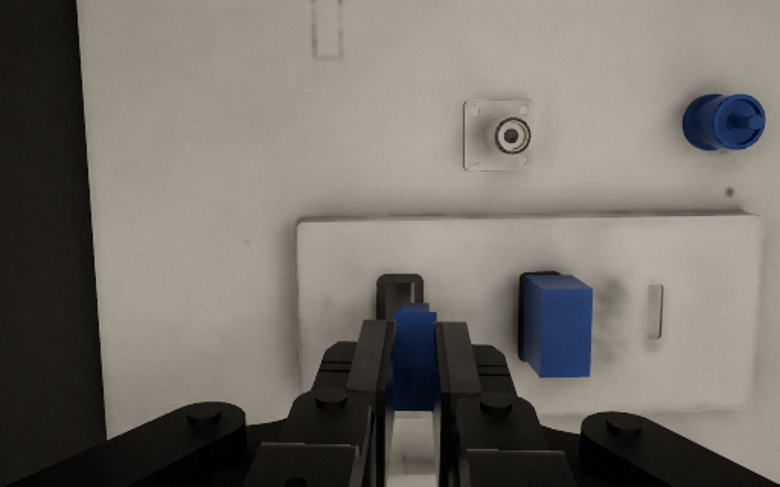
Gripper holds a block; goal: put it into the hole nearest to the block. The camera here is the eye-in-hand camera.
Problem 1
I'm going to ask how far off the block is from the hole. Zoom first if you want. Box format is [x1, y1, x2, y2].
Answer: [340, 250, 520, 430]
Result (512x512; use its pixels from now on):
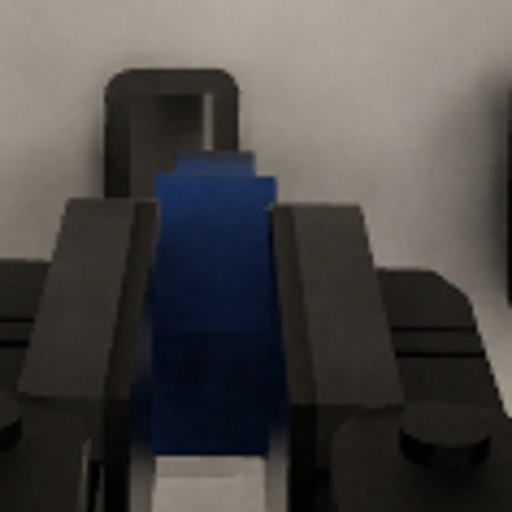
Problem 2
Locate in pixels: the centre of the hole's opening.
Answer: (172, 201)
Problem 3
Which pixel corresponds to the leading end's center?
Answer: (213, 252)
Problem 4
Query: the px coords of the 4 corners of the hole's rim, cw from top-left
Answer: (128, 93), (215, 92), (215, 307), (130, 309)
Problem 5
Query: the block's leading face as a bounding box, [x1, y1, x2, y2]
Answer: [173, 149, 254, 353]
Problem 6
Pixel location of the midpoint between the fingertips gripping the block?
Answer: (211, 362)
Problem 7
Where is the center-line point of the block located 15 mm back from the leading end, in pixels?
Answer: (212, 326)
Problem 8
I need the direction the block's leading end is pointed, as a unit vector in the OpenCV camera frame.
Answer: [0.04, -0.25, 0.97]
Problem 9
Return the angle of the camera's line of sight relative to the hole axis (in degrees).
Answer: 15
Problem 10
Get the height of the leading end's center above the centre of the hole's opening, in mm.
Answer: 9.6
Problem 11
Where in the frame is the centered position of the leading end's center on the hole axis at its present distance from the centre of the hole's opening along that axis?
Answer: (181, 230)
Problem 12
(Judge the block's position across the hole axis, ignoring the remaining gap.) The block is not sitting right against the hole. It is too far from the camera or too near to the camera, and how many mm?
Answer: Too far from the camera, by 2.6 mm.
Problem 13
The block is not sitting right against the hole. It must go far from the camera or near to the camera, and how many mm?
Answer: Near to the camera, by 2.6 mm.
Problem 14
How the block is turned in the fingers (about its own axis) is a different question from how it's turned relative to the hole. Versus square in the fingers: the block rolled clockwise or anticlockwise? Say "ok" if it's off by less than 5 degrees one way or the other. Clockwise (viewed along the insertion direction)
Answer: ok
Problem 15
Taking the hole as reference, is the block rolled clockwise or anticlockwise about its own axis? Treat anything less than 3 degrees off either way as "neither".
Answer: neither
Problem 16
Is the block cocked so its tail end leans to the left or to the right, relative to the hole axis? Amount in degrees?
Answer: 7 degrees left
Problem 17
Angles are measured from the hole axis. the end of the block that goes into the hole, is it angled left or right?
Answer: right
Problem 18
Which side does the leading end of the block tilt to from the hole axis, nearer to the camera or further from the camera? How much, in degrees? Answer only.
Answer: 4 degrees nearer
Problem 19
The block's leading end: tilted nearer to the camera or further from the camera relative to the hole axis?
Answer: nearer
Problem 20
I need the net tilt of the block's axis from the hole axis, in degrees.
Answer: 8
